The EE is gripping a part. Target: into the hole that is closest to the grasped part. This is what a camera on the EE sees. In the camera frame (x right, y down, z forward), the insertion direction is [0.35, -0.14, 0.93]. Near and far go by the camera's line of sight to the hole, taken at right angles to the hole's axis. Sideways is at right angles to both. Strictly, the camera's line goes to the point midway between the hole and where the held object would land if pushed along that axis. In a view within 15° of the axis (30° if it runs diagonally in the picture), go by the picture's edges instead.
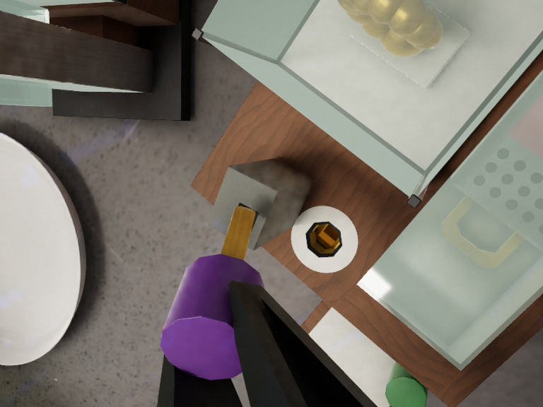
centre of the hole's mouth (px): [245, 217]
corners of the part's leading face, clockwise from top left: [238, 203], [254, 208], [251, 221], [234, 217]
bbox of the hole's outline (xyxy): [231, 202, 259, 232]
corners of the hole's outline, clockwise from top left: [239, 202], [259, 212], [250, 232], [231, 222]
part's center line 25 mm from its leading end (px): [231, 261]
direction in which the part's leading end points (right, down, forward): [0.11, -0.55, 0.83]
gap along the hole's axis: 8 mm
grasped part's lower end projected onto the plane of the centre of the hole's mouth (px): [253, 208]

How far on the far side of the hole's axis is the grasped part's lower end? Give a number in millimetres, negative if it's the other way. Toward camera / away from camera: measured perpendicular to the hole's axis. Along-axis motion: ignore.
-4

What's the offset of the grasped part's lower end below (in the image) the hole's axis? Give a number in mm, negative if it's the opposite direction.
-2

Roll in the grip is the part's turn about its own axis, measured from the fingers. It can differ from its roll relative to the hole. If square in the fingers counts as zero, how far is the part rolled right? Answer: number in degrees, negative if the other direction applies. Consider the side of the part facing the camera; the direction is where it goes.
-30

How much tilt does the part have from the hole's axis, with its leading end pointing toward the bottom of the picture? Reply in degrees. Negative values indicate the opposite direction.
-28

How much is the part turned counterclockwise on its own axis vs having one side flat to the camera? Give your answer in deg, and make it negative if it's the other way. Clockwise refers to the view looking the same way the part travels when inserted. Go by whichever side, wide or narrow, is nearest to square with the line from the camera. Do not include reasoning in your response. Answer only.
1

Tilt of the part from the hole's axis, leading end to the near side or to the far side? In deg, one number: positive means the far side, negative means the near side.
1
